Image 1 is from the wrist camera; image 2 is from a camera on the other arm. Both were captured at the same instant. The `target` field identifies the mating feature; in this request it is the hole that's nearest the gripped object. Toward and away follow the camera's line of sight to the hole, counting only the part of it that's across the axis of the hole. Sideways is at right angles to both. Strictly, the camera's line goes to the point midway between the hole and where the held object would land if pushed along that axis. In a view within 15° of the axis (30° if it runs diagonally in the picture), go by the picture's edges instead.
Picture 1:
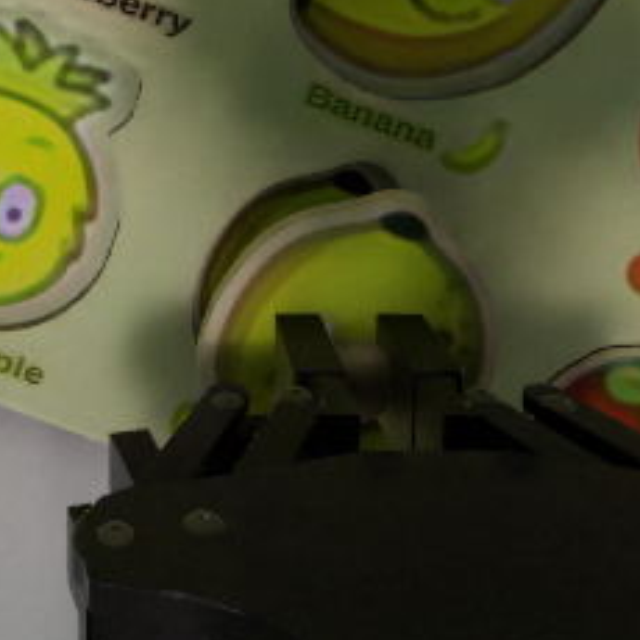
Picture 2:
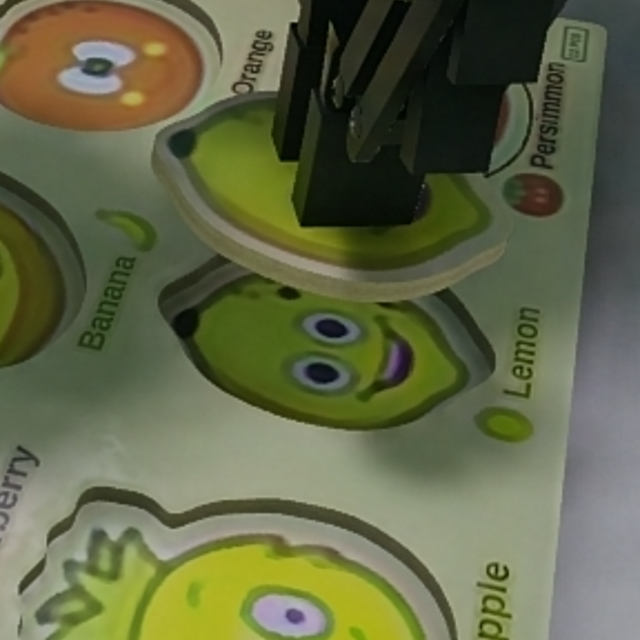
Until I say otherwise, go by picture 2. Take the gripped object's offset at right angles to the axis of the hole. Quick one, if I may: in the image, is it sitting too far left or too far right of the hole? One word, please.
left
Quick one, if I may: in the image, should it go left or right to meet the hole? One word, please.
right
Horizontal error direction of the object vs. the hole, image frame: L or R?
L
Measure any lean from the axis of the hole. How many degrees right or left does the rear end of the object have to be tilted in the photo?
5° left.
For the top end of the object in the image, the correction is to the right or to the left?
left
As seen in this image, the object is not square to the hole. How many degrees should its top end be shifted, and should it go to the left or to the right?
5 degrees, to the left
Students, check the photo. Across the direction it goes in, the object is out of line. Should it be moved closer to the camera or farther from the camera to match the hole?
Farther
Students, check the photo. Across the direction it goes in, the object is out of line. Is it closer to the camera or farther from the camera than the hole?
Closer
